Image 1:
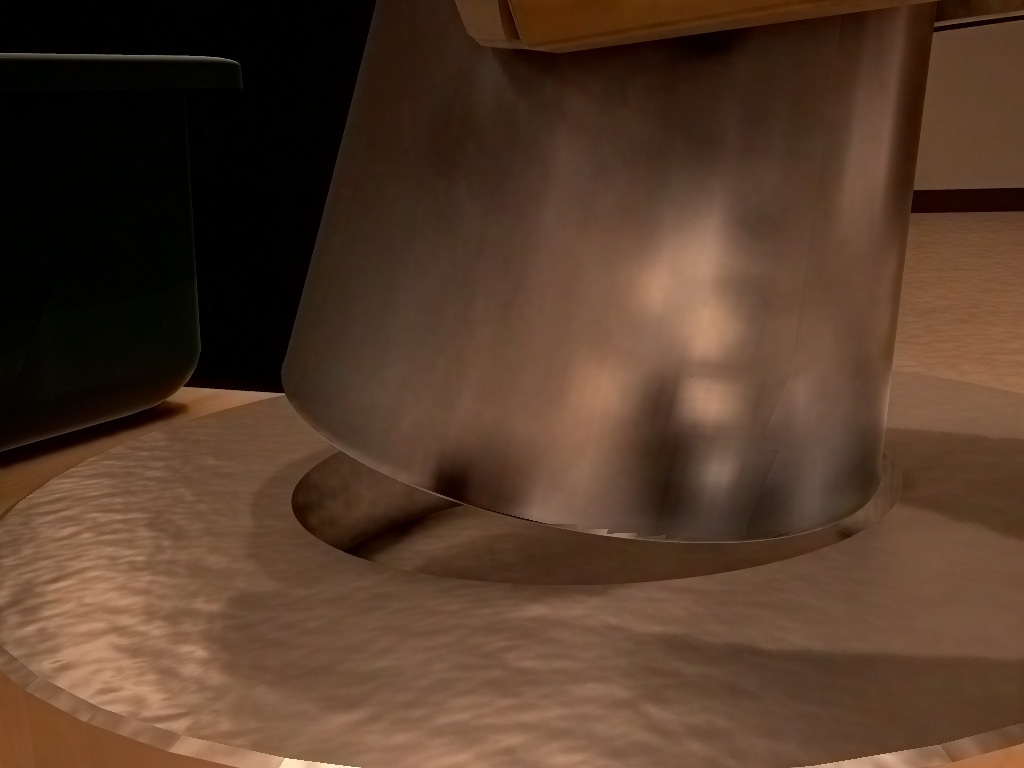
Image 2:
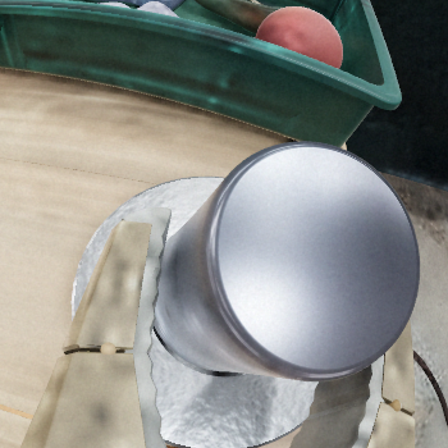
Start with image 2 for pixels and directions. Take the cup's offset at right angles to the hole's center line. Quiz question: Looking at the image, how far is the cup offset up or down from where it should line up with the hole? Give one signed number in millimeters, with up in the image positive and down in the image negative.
+1.1 mm
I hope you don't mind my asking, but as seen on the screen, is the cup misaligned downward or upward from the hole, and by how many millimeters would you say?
Upward, 1.1 mm
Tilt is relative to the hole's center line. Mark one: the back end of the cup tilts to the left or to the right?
left
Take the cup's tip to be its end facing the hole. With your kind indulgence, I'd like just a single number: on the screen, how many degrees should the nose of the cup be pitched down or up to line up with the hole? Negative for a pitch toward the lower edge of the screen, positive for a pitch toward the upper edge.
-13.2°
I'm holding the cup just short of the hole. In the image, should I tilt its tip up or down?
Down
